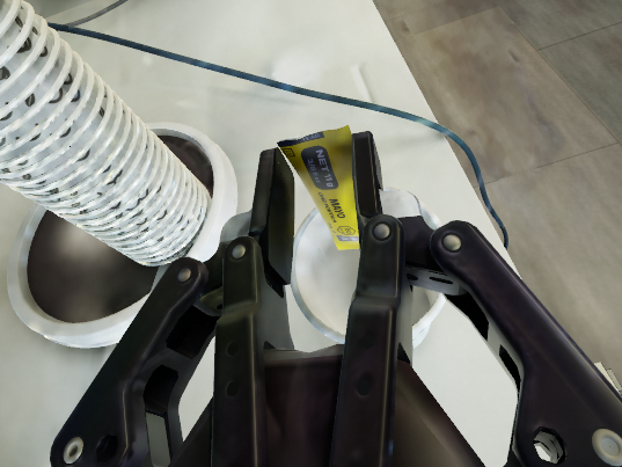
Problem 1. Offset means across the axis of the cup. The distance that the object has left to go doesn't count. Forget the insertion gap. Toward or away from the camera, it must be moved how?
Toward the camera

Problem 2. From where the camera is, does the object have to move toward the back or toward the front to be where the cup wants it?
front

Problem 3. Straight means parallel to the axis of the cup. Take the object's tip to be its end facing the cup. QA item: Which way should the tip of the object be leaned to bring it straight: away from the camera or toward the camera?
The tip should be leaned 3° away from the camera.

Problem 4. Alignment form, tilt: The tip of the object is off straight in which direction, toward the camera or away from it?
The tip is off straight by 3° toward the camera.

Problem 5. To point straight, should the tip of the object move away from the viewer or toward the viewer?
away
